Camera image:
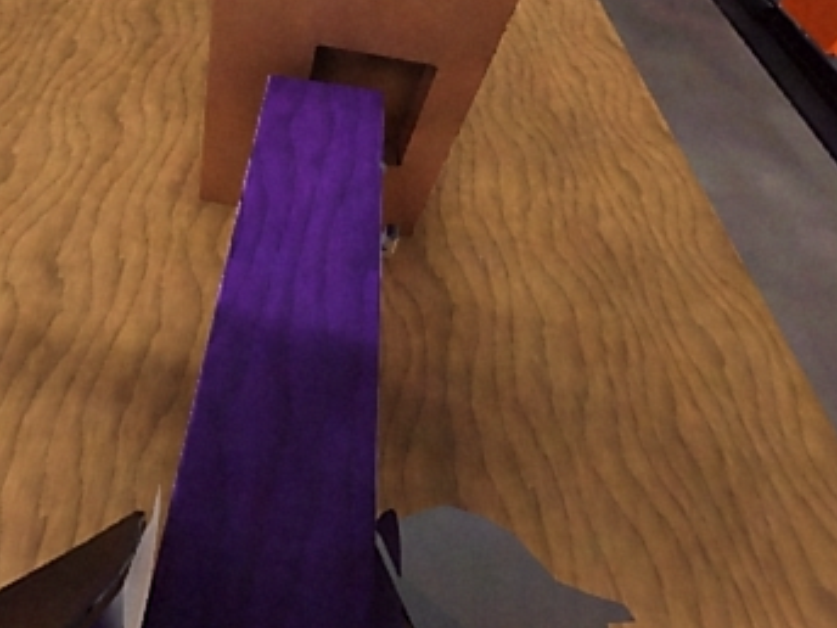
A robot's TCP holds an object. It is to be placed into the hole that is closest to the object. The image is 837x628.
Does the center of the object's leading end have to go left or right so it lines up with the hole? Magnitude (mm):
11 mm right
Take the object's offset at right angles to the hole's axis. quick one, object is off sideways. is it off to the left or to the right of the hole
to the left
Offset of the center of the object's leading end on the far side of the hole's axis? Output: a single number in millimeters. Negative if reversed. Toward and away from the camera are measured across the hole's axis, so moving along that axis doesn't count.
4
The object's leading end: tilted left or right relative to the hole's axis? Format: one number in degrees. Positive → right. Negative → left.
1
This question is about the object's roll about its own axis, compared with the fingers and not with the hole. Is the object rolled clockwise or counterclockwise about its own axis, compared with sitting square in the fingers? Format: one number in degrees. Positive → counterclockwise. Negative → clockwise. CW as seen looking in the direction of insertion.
3
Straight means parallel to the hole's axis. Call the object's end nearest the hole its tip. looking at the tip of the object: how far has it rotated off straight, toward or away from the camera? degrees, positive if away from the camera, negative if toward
-2°
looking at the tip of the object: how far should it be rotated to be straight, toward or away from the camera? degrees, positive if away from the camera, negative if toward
+2°
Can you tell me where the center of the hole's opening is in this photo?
[361, 110]
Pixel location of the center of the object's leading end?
[317, 130]
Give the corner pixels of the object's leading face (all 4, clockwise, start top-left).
[269, 72], [384, 89], [360, 181], [260, 166]
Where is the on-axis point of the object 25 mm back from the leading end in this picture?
[308, 205]
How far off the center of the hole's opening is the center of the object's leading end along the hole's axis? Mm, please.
5 mm
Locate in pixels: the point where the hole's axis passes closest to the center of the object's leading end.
[360, 122]
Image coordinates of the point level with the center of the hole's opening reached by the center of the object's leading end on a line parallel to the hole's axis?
[319, 119]
